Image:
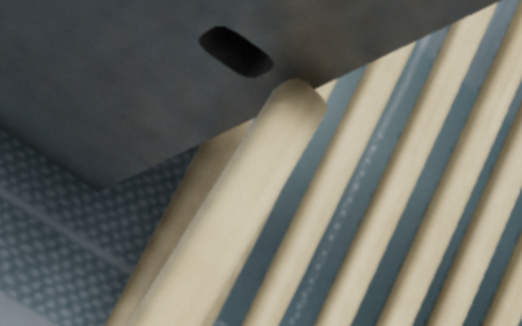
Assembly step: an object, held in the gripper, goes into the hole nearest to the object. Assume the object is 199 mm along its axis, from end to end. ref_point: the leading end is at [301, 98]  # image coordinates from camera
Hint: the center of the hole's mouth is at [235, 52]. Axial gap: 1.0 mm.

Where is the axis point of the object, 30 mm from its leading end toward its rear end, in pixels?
[179, 300]
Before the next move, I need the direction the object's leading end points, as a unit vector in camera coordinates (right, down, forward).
[0.40, -0.72, 0.57]
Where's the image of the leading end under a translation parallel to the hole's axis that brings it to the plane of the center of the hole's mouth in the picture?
[305, 91]
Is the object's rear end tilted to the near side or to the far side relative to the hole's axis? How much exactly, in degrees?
Near side, 15 deg
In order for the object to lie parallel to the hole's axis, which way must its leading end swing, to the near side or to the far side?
Near side
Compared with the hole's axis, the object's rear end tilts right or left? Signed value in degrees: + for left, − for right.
4
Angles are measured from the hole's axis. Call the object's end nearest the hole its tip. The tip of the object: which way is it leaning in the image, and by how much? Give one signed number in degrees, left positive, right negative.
-4°
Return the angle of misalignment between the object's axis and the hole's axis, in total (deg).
15 deg
